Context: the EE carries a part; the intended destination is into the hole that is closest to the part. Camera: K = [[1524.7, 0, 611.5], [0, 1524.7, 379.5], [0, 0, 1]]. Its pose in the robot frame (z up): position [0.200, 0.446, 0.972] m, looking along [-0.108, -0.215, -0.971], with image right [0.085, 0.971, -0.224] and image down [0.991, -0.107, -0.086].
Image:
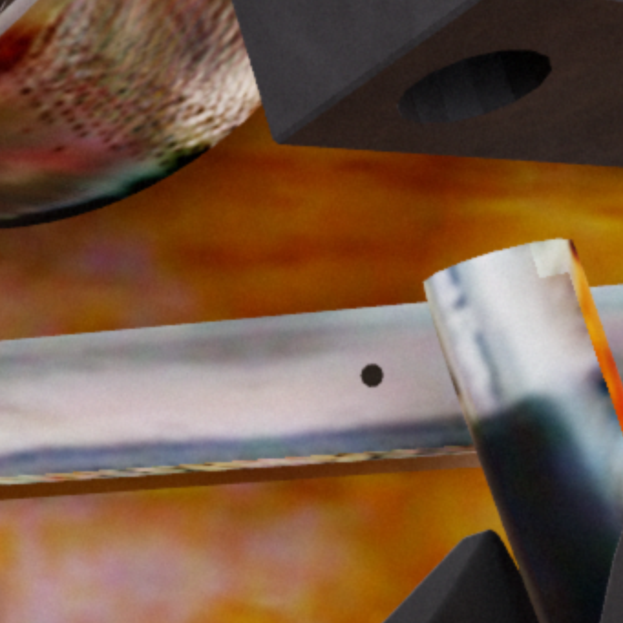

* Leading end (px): (497, 260)
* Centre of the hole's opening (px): (474, 87)
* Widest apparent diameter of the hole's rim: 160 px
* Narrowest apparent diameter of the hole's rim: 58 px
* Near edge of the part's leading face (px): (492, 248)
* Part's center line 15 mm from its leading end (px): (552, 429)
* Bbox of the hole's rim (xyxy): [397, 50, 551, 123]
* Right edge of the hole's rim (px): (552, 63)
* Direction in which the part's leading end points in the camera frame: [-0.31, -0.95, 0.06]
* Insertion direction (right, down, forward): [-0.31, -0.94, 0.15]
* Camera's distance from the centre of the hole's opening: 13.8 cm
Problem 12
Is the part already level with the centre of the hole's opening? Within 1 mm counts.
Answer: No
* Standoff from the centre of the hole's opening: 17 mm
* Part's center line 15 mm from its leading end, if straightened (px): (550, 428)
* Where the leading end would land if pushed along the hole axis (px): (441, 82)
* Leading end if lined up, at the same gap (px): (530, 261)
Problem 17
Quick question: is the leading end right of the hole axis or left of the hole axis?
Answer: Left
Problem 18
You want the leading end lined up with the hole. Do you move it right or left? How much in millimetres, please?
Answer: Right, 3 mm
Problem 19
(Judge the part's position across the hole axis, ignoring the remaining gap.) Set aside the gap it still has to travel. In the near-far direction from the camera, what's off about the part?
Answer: It's too near the camera.
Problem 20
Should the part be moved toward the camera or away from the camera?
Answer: away from the camera
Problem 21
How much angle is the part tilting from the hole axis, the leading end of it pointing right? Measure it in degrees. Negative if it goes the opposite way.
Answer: 0
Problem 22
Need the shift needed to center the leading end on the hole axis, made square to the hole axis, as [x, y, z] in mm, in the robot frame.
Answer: [-0.4, 1.7, -4.2]
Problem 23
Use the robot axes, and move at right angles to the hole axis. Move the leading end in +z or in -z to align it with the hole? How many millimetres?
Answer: -z, 4 mm
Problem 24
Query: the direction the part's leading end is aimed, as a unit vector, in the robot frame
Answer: [-0.97, -0.22, 0.09]
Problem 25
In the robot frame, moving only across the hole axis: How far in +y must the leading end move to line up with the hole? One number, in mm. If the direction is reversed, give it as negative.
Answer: 2
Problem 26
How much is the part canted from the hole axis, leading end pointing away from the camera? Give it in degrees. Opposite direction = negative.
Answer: -5
